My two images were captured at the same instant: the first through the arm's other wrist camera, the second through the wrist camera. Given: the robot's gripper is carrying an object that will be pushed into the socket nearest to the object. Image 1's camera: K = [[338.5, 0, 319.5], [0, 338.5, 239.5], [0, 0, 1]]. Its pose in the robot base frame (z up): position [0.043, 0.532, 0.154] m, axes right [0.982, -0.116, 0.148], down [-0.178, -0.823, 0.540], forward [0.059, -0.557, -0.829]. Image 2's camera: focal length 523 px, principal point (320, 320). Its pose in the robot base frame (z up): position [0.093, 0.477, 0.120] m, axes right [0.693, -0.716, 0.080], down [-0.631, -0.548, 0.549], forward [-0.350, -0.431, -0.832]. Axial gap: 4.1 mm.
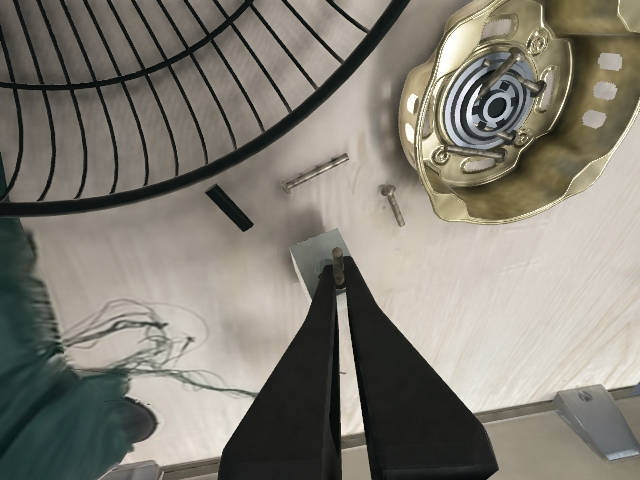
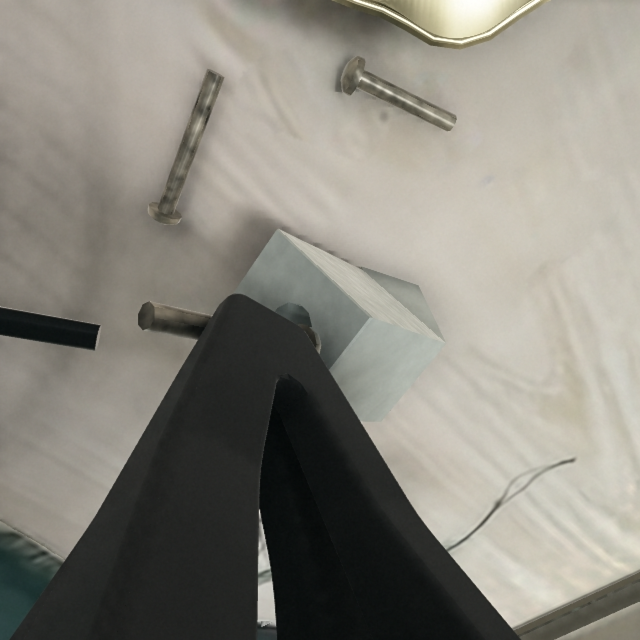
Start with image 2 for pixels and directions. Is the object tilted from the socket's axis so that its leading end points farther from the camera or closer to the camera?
closer
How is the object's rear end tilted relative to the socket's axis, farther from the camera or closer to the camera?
farther
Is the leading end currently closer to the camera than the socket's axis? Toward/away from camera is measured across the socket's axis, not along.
yes
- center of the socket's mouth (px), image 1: (327, 269)
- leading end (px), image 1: (339, 282)
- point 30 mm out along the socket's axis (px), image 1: (327, 243)
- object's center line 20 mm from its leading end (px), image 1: (338, 265)
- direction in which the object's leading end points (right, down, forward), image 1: [0.07, 0.43, 0.90]
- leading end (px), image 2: (307, 347)
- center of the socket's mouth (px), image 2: (288, 329)
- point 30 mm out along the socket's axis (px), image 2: (161, 298)
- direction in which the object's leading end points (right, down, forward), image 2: [0.61, 0.17, 0.77]
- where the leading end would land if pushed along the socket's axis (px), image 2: (321, 350)
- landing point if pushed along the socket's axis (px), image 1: (339, 285)
